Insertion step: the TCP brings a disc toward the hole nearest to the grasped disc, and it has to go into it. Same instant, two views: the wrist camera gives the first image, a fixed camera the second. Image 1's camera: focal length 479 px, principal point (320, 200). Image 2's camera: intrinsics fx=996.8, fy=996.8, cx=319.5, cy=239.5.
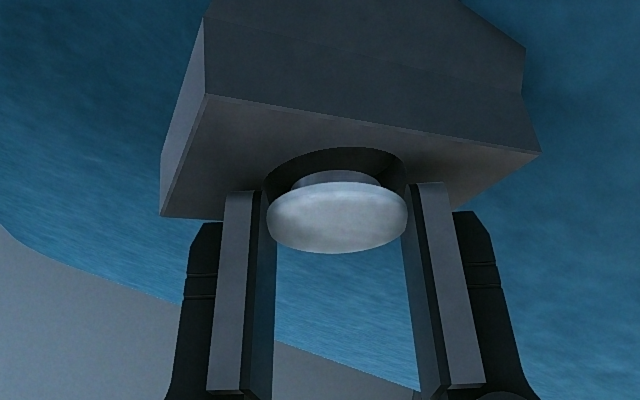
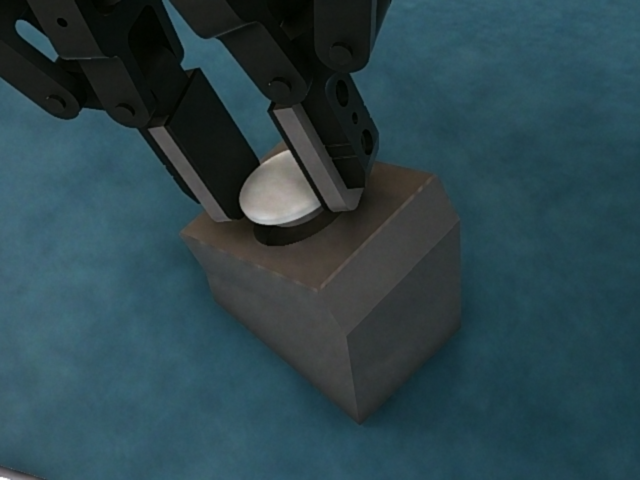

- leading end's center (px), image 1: (335, 192)
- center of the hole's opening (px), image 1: (334, 185)
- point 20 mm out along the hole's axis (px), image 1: (347, 276)
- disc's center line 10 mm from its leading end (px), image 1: (337, 236)
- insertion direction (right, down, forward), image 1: [-0.12, -0.90, 0.42]
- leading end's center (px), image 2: (300, 202)
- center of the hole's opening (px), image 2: (303, 207)
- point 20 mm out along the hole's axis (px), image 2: (268, 149)
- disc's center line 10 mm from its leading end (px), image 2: (285, 174)
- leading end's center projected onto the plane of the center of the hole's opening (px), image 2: (303, 207)
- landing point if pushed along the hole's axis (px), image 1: (334, 185)

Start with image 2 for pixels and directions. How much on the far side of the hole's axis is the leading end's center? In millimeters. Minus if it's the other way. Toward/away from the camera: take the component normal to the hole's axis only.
0.1

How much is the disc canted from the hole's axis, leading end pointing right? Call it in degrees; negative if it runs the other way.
-3.2

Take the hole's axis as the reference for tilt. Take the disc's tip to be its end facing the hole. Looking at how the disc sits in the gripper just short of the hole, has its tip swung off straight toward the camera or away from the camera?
Its tip has swung 4.5° away from the camera.

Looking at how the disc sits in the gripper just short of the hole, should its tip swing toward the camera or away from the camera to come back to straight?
Its tip should swing 4.5° toward the camera.
